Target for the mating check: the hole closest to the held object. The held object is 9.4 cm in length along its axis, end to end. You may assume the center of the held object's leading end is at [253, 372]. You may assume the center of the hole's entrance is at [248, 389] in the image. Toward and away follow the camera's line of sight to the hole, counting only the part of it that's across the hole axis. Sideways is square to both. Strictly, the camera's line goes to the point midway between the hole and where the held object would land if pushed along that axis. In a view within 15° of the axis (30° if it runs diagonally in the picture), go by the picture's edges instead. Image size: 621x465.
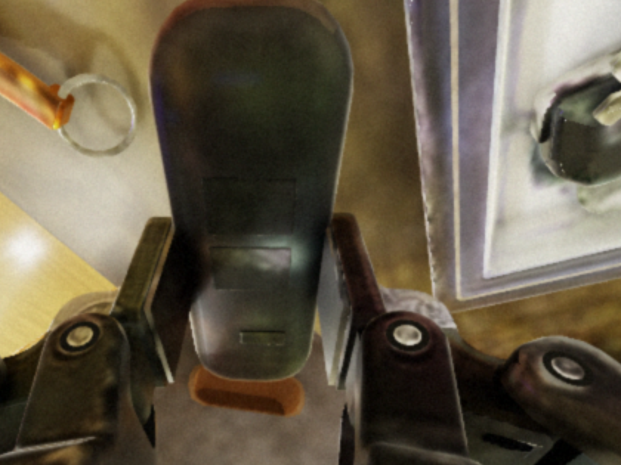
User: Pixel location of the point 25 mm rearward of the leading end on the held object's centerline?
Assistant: [252, 318]
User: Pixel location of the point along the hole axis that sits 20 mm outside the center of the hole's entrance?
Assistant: [261, 361]
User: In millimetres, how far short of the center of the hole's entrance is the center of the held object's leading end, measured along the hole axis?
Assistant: 8 mm
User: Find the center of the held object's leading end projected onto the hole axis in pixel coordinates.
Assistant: [253, 378]
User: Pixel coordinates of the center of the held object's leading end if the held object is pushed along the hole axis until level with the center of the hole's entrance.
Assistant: [248, 383]
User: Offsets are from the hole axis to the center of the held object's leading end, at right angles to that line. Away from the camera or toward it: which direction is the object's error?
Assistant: Away from the camera.
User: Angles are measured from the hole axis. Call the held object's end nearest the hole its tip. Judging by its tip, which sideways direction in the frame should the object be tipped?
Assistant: Left
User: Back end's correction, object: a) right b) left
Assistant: a
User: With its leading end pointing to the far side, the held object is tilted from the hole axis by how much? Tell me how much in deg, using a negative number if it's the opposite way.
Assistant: -5
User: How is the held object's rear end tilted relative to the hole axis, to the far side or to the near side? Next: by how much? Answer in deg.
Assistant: 5 deg to the far side
